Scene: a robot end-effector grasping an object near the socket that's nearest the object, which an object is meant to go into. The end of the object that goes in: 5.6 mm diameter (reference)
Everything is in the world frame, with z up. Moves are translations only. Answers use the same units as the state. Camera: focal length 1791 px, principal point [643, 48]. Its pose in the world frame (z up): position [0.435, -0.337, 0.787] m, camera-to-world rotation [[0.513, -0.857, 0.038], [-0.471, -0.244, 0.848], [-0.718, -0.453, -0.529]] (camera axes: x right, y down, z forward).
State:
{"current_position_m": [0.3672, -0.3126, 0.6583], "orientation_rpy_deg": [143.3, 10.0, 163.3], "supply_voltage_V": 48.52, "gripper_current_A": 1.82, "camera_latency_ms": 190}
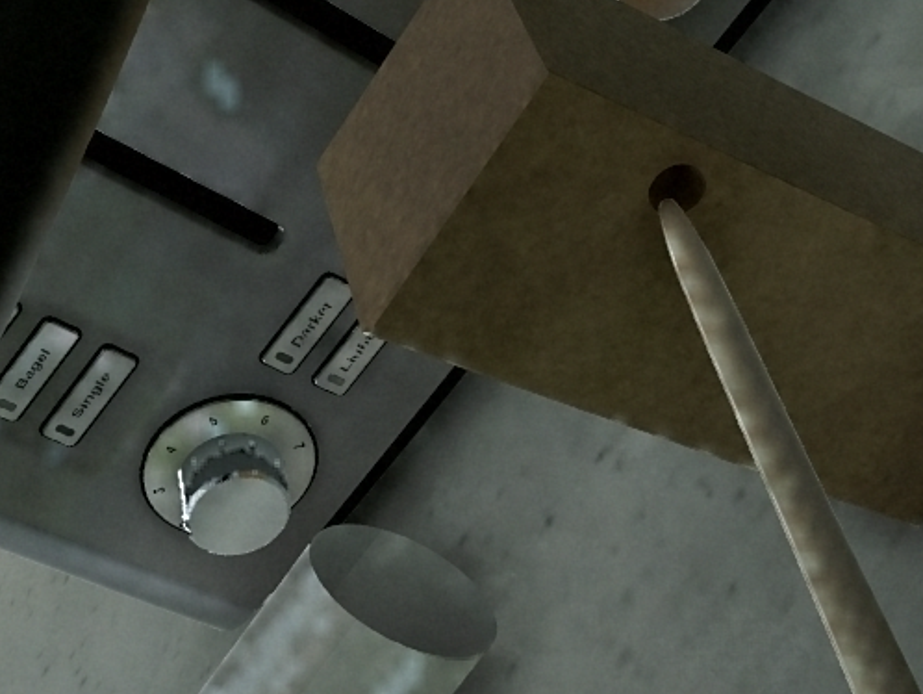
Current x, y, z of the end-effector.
[0.3672, -0.3126, 0.6583]
